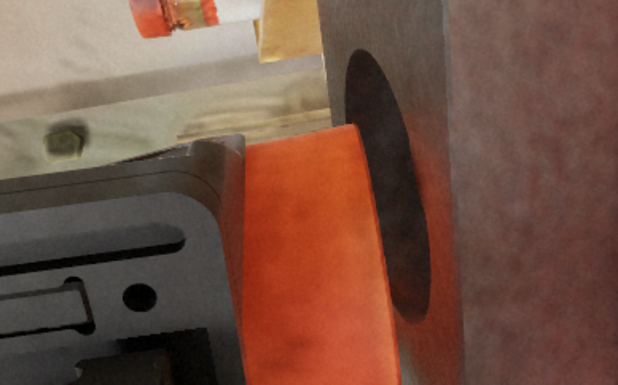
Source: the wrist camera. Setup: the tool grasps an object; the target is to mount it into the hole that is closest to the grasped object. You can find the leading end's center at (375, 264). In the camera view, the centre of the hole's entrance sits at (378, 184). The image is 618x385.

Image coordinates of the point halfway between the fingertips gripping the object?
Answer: (238, 259)
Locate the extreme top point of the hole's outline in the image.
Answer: (350, 56)
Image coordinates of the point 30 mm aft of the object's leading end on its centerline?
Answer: (261, 277)
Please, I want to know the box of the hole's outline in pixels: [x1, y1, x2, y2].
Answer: [344, 49, 430, 325]
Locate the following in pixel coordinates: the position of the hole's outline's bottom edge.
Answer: (410, 324)
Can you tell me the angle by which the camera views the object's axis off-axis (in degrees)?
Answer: 87°
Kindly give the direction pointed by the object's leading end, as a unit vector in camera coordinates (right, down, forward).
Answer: [0.99, -0.14, -0.09]
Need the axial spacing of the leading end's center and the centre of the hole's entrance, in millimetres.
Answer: 6 mm
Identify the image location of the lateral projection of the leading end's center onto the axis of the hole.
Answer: (356, 188)
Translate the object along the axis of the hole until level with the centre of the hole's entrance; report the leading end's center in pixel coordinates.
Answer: (399, 259)
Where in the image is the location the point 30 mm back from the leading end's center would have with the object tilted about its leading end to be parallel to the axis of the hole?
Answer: (261, 286)
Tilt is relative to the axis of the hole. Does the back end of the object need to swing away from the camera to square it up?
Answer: No
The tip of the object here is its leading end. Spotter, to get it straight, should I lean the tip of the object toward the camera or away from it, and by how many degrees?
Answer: Away from the camera, 8°
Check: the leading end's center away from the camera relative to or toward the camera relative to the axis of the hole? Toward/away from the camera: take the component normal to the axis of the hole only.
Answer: Toward
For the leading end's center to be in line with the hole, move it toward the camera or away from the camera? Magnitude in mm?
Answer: Away, 5 mm
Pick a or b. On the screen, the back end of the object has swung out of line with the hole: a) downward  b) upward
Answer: b
